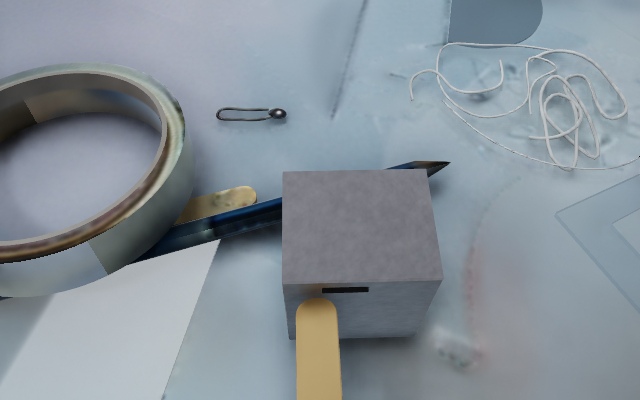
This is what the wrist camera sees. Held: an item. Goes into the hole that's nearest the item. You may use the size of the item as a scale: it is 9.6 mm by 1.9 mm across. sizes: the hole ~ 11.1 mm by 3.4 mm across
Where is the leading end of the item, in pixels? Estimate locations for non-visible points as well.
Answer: (316, 299)
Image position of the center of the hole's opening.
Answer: (345, 290)
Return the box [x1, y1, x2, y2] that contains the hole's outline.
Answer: [321, 286, 369, 293]
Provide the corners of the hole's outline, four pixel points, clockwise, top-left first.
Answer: (322, 287), (369, 286), (368, 292), (321, 293)
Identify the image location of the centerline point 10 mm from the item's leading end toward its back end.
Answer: (317, 339)
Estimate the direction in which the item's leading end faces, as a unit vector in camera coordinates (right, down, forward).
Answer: [-0.04, -0.79, 0.62]
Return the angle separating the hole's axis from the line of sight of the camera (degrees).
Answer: 67°
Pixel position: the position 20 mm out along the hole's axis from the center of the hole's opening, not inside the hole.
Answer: (350, 377)
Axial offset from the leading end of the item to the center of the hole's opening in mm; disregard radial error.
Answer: 0.9 mm
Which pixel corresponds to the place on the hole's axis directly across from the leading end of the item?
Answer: (345, 293)
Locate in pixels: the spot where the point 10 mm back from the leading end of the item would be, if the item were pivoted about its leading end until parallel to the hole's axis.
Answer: (317, 341)
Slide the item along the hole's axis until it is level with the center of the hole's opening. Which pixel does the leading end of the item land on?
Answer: (315, 295)
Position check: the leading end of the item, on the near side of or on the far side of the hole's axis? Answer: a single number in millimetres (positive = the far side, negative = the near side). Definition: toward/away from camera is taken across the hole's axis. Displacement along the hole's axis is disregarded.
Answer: 2.9
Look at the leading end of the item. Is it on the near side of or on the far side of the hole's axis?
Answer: Far side
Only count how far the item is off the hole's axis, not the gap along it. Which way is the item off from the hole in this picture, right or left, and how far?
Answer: Left, 7.1 mm
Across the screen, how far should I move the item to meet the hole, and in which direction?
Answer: 7.1 mm to the right
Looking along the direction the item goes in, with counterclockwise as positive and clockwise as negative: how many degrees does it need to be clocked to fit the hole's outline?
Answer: -7°
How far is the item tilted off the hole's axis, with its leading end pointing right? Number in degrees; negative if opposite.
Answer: -1
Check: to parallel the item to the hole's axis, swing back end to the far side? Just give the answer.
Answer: Yes
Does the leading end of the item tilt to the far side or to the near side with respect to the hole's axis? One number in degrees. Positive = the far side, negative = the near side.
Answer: 6
